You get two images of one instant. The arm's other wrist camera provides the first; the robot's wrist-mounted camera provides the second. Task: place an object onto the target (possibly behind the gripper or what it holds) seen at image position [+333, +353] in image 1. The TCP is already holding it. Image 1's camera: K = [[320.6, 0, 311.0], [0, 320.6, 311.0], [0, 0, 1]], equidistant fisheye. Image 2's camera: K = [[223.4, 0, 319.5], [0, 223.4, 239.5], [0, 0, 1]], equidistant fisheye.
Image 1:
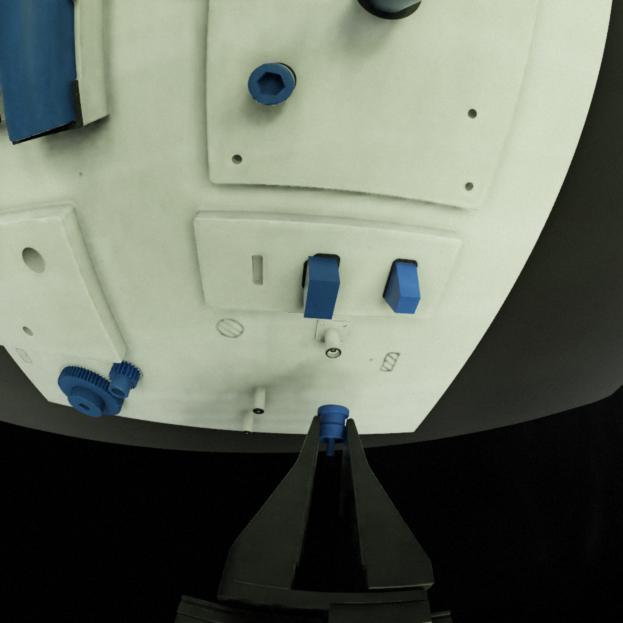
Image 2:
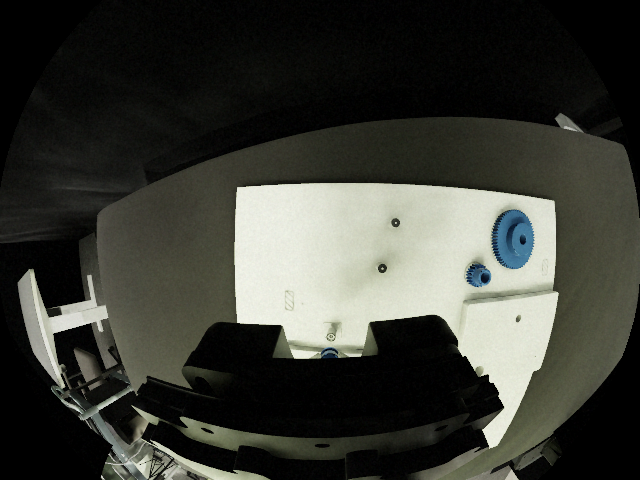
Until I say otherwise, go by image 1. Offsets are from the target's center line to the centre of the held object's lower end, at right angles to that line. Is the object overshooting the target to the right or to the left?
left
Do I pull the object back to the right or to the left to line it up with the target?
right
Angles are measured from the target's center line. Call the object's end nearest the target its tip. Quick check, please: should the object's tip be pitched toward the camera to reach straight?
No
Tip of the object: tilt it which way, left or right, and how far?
7° to the left
